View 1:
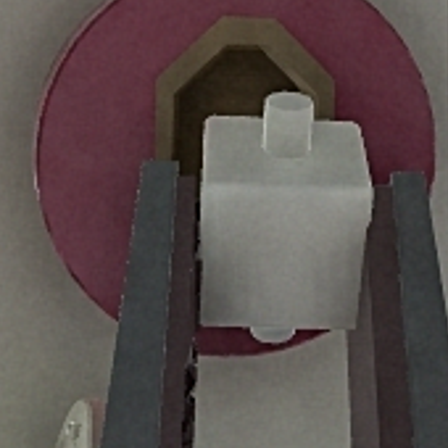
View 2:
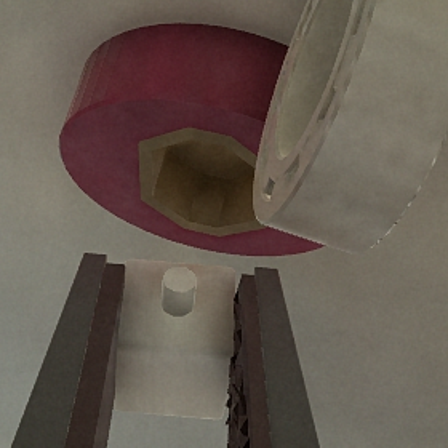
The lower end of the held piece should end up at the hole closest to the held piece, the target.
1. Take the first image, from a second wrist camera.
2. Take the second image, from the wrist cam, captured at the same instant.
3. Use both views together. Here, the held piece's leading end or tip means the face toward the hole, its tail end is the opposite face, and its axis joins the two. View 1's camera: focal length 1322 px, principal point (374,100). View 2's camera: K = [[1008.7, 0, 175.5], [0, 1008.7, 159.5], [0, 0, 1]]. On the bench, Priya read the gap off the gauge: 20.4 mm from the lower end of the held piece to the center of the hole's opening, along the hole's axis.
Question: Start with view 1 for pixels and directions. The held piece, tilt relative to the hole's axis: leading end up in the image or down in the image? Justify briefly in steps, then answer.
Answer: Leading end at (278,184)
10 mm back along its center line: (281,226)
If it were straight, that would be at (298,198)
The difference has a component of 28.6 px down in the image
At about 9.28 px/mm, that's 28.6 / 9.28 = 3.1 mm
Its tail end leans asin(3.1 / 10) = 18° that way, so its leading end points up in the image
Final answer: up

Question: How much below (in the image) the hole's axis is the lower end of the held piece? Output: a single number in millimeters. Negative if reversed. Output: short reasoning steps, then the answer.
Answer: Leading end at (278,184), hole at (245,159)
Gap along the axis ≈ 20.4 mm
Pushed straight in, it lands at (244,160)
Its miss has a component of 1.0 px down in the image
Scale that way ≈ 7.73 px/mm
Offset = 1.0 / 7.73 = 0.1 mm
Final answer: 0.1

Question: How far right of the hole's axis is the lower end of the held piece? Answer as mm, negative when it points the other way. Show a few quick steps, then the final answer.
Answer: Leading end at (278,184), hole at (245,159)
Gap along the axis ≈ 20.4 mm
Pushed straight in, it lands at (244,160)
Its miss has a component of 0.7 px left
Scale that way ≈ 7.7 px/mm
Offset = 0.7 / 7.7 = 0.1 mm
Final answer: -0.1

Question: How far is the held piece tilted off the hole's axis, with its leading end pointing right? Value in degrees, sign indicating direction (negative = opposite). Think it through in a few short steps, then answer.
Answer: Leading end at (278,184)
10 mm back along its center line: (281,226)
If it were straight, that would be at (298,198)
The difference has a component of 16.0 px left
At about 9.19 px/mm, that's 16.0 / 9.19 = 1.7 mm
Its tail end leans asin(1.7 / 10) = 10° that way, so its leading end points right
Final answer: 10
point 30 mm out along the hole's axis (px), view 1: (298,196)
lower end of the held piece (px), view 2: (177,295)
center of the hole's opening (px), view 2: (205,186)
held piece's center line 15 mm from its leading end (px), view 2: (171,373)
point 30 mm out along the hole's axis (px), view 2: (162,352)
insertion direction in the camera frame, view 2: [0.24, -0.85, 0.48]
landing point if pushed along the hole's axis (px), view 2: (205,186)

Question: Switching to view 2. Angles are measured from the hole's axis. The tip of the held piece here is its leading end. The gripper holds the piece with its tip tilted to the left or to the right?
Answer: The tip is tilted to the left.

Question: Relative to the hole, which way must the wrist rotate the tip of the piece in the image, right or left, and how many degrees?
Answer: Right, 8 degrees
